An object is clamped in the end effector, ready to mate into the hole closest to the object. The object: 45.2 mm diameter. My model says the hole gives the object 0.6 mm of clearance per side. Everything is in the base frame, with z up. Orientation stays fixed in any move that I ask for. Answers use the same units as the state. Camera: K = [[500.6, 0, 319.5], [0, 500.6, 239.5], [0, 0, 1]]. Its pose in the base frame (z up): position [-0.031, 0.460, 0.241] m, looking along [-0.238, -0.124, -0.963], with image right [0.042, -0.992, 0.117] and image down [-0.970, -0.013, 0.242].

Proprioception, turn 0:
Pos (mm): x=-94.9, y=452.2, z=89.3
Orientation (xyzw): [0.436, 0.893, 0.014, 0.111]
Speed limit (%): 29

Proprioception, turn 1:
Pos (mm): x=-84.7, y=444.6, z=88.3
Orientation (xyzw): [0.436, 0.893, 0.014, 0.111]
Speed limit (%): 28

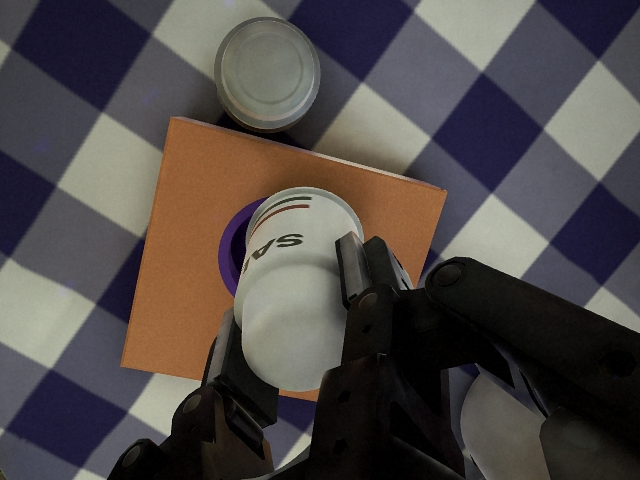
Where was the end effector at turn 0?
x=-94.9, y=452.2, z=89.3
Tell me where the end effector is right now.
x=-84.7, y=444.6, z=88.3
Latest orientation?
[0.436, 0.893, 0.014, 0.111]
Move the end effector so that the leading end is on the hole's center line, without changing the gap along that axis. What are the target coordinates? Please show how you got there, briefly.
Now at x=-84.7, y=444.6, z=88.3
Move by x=-12.6, y=7.3, z=0.0
x: -84.7 - 12.6 = -97.3
y: 444.6 + 7.3 = 451.9
z: 88.3 + 0.0 = 88.3
Answer: x=-97.3, y=451.9, z=88.3
